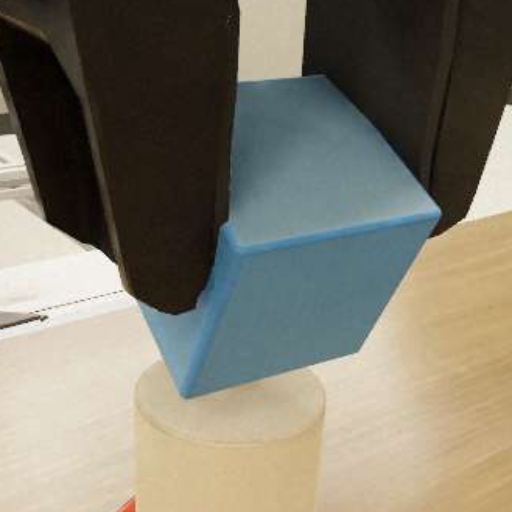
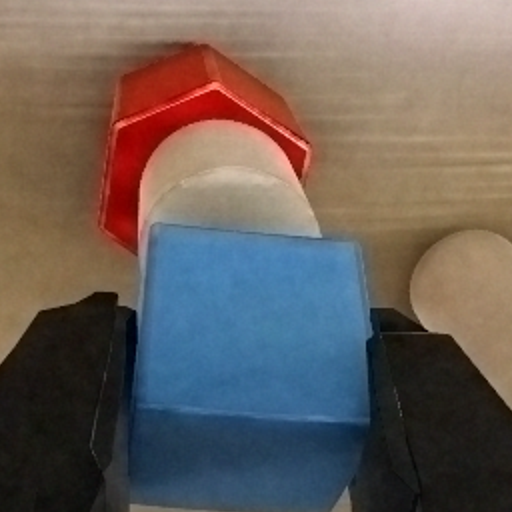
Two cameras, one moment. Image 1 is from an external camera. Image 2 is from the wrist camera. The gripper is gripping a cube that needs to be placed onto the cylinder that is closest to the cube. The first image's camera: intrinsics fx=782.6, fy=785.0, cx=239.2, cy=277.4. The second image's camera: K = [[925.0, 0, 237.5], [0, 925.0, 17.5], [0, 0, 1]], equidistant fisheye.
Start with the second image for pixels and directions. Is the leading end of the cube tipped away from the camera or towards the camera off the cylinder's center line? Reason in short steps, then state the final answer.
Leading end at (241, 291)
20 mm back along its center line: (241, 412)
If it were straight, that would be at (255, 361)
The difference has a component of 57.6 px away from the camera
At about 6.62 px/mm, that's 57.6 / 6.62 = 8.7 mm
Its tail end leans asin(8.7 / 20) = 26° that way, so its leading end points towards the camera
=> Towards
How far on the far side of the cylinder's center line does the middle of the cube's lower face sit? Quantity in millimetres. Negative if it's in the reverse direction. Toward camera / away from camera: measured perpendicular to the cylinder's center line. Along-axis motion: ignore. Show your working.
The second image: leading end at (241, 291), cylinder at (230, 255)
The first image: leading end at (234, 300), cylinder at (230, 387)
Let g be the gap along the axis, d the offset away from the second image's camera, and s the offset to the right in the second image
s ≈ 0.6 mm
In the second image it looks 5.4 mm out along the axis: 0.4 g + 0.92 d = 5.4
In the first image it looks 12.6 mm out along the axis: 0.86 g - 0.35 d + 0.38 s = 12.6
Solving: g = 14.3 mm, d = -0.3 mm
=> -0.3
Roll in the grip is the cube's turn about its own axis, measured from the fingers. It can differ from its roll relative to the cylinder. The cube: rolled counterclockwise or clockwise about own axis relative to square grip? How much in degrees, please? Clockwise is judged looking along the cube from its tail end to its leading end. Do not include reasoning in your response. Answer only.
Clockwise, 7°
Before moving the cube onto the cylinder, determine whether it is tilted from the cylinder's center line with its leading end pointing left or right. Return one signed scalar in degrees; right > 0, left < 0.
9
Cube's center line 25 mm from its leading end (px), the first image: (282, 171)
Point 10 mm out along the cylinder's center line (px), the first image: (232, 328)
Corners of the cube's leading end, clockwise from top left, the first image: (108, 247), (275, 219), (361, 353), (181, 403)
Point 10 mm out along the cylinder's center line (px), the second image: (235, 282)
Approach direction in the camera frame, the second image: [-0.08, -0.15, 0.99]
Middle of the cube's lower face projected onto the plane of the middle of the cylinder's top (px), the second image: (233, 252)
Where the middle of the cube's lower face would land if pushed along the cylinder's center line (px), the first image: (231, 385)
